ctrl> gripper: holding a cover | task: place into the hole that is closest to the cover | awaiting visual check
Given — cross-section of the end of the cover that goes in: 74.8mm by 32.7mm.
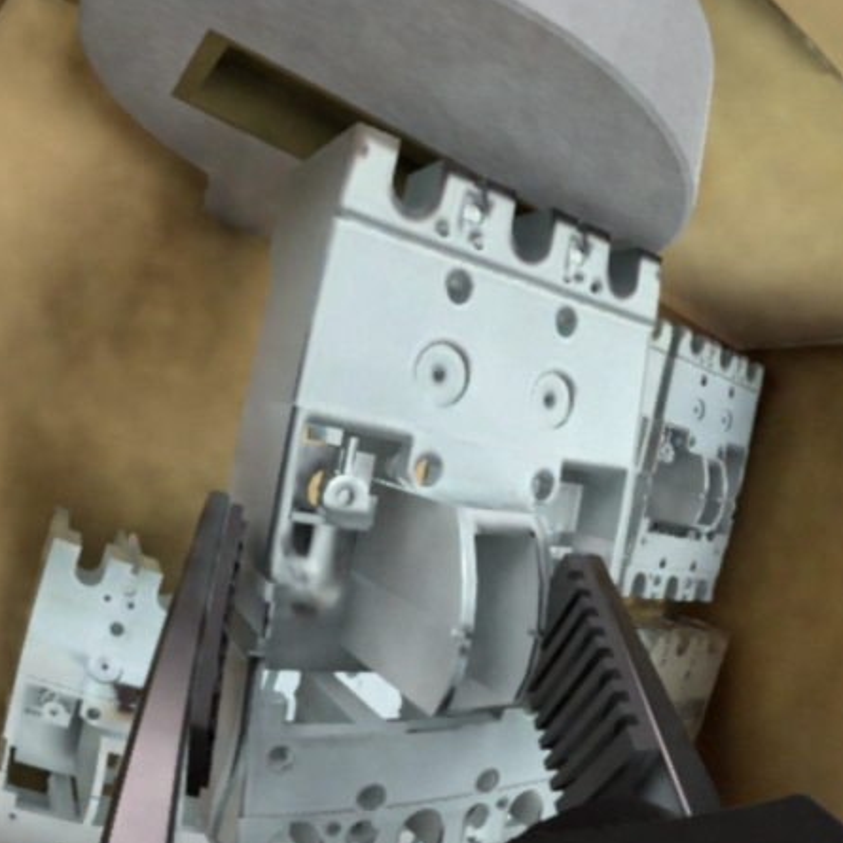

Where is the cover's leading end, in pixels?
(484, 214)
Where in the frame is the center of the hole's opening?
(366, 158)
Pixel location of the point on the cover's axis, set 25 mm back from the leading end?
(463, 332)
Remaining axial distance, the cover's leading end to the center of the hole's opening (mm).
5 mm
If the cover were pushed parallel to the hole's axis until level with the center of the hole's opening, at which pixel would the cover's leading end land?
(491, 191)
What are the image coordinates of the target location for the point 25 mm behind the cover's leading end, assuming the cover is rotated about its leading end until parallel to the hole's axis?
(450, 329)
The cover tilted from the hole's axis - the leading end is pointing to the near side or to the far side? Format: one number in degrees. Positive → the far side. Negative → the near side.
0
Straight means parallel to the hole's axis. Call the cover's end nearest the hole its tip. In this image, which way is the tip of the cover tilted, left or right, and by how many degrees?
Left, 6 degrees
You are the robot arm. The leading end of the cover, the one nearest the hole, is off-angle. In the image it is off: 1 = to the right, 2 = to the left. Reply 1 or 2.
2
